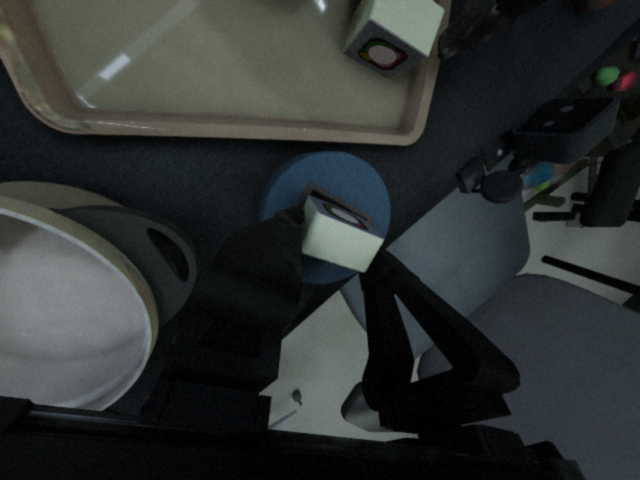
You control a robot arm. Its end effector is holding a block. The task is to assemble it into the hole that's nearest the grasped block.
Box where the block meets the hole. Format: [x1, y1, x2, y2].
[260, 150, 400, 290]
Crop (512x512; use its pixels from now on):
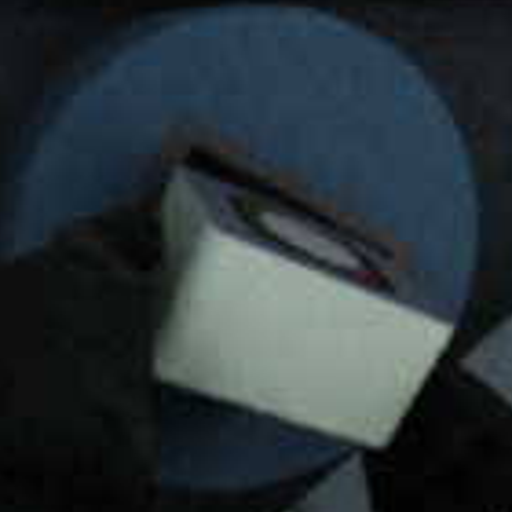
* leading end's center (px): (252, 262)
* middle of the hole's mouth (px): (262, 271)
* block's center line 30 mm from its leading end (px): (294, 335)
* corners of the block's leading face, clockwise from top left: (179, 162), (373, 244), (317, 351), (128, 281)
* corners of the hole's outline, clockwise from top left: (194, 142), (394, 252), (321, 381), (117, 291)
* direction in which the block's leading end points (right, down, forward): [-0.15, -0.40, 0.90]
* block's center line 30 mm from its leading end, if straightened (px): (327, 320)
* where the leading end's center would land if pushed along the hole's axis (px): (245, 256)

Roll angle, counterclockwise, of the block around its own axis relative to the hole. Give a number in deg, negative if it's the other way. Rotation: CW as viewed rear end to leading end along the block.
5

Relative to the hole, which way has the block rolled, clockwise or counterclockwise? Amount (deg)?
counterclockwise, 5°

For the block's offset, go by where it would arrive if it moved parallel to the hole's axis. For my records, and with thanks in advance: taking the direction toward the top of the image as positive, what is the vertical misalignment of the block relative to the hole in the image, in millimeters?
+2.8 mm

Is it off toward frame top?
Yes

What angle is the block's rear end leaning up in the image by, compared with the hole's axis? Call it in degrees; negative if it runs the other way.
-3

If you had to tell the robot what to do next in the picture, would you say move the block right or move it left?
I'd say move it right.

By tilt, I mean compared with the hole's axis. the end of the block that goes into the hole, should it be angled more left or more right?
left

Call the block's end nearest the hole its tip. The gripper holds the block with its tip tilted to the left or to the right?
The tip is tilted to the right.

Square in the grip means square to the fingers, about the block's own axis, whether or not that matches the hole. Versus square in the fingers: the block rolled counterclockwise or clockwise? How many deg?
counterclockwise, 4°
